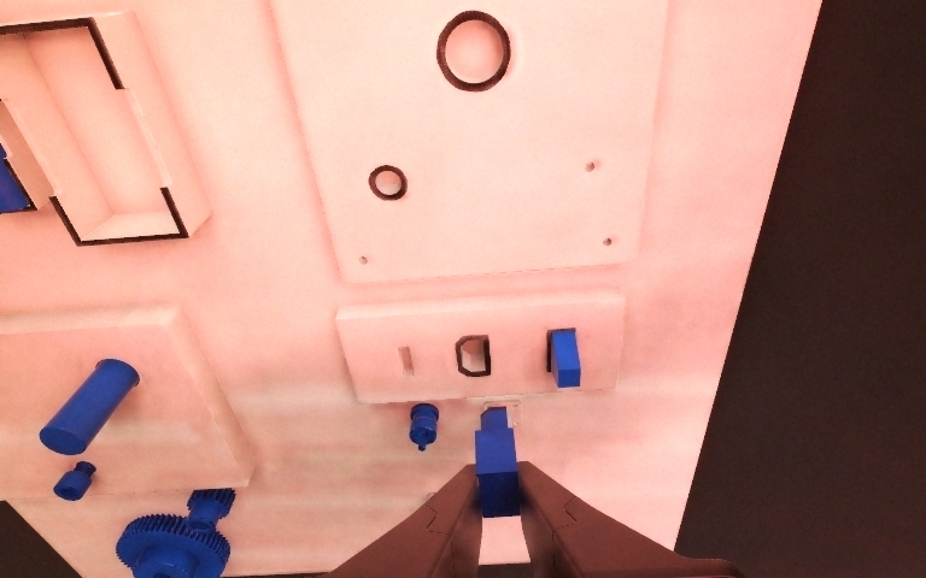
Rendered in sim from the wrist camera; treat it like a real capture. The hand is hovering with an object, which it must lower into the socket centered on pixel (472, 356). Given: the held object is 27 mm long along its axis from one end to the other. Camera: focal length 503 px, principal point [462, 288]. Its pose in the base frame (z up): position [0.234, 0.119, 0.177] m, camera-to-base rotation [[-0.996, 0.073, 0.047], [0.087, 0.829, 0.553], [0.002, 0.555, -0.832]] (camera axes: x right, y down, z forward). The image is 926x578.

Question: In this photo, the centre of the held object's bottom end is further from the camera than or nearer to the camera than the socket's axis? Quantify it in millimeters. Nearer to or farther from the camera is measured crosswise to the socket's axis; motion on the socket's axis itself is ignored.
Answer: 9.0 mm nearer
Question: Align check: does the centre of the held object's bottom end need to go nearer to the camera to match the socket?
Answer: No
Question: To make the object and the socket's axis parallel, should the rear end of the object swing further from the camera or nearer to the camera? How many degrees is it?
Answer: 1° further
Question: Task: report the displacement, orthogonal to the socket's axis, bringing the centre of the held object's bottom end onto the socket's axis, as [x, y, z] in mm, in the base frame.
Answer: [7.3, 8.8, 0.0]
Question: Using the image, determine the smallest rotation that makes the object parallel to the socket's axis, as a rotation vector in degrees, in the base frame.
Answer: [-1, 0, 0]
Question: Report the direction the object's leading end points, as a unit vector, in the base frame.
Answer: [0.00, 0.02, -1.00]
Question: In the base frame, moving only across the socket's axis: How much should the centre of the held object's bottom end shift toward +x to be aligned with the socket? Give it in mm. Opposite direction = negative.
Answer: 7.3
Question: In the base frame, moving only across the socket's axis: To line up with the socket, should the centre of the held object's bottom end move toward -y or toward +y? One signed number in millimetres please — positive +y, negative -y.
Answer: 8.8
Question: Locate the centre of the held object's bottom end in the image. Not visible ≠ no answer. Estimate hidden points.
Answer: [494, 425]
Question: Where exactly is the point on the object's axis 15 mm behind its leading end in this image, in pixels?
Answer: [497, 462]
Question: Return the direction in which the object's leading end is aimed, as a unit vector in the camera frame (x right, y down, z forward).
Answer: [0.00, -0.54, 0.84]
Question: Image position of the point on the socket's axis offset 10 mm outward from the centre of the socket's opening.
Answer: [473, 373]
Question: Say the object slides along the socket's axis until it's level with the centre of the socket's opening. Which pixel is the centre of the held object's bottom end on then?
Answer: [488, 339]
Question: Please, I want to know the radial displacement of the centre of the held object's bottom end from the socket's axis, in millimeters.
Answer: 11.4
